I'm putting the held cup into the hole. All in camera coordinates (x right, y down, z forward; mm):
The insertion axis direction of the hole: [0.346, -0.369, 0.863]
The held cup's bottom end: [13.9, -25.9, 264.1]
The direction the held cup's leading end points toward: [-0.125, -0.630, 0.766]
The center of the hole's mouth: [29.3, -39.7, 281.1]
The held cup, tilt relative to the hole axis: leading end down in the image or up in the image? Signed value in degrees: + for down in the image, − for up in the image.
-16
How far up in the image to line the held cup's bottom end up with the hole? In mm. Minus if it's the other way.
5.9
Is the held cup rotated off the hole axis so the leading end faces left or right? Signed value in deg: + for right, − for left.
-27
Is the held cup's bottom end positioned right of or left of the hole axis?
Left
